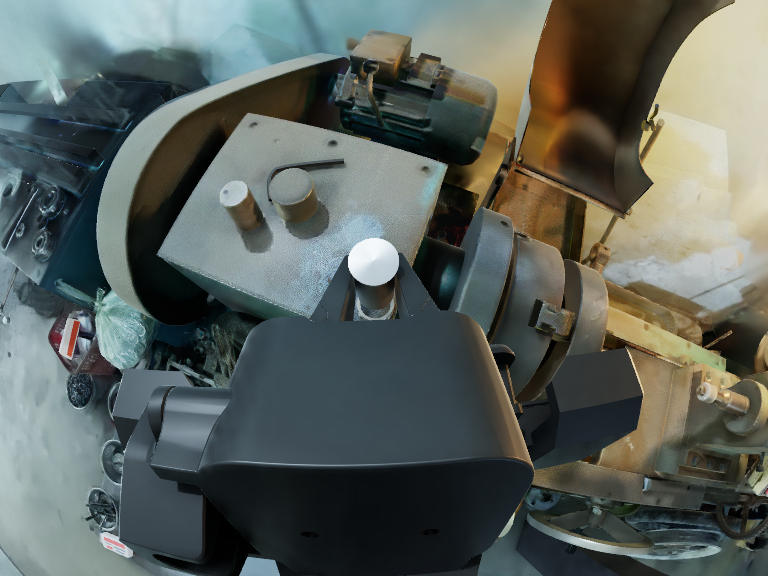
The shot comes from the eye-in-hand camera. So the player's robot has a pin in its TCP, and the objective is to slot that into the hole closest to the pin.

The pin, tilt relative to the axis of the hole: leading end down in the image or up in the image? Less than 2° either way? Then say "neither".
neither

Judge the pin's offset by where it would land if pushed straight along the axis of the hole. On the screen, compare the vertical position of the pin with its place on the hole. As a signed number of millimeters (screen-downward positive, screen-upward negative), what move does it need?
-5 mm

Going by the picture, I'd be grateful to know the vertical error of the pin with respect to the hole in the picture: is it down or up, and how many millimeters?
Down, 5 mm
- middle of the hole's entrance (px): [375, 303]
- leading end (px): [375, 292]
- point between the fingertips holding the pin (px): [371, 261]
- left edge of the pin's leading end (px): [357, 292]
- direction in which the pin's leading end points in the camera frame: [0.00, 0.30, 0.95]
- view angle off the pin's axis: 17°
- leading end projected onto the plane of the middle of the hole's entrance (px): [375, 310]
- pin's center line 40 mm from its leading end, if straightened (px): [375, 265]
